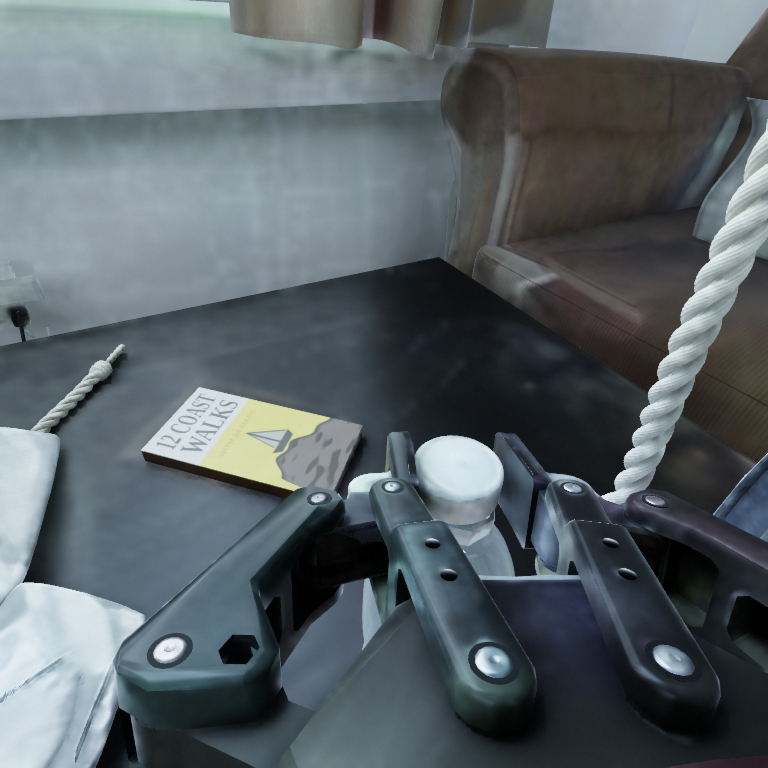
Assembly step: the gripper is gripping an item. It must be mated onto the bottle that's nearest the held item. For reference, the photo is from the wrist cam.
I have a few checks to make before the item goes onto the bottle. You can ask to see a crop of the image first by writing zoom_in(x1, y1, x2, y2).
zoom_in(380, 440, 530, 590)
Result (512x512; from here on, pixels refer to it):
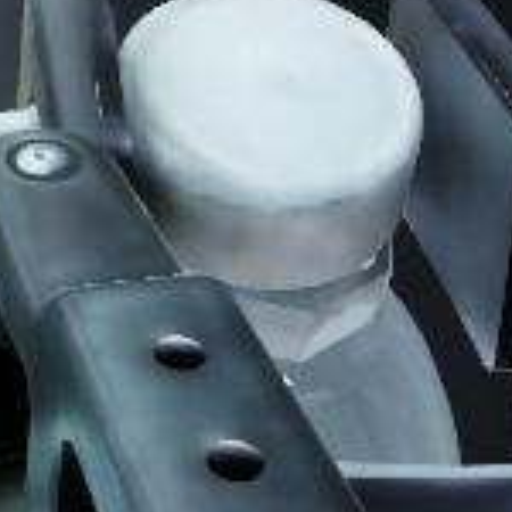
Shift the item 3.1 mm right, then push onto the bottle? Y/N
No. Swing the item's upper end 2.4° right, pivoting on its leading end. Then make that move, and guide it straight on.
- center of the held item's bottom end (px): (252, 168)
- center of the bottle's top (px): (276, 206)
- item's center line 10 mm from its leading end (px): (264, 96)
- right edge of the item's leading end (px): (403, 205)
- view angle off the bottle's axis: 39.4°
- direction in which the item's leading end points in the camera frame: [-0.03, 0.81, 0.59]
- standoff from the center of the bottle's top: 4.2 mm
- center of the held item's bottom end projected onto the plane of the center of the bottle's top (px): (246, 194)
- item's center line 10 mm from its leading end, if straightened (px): (268, 100)
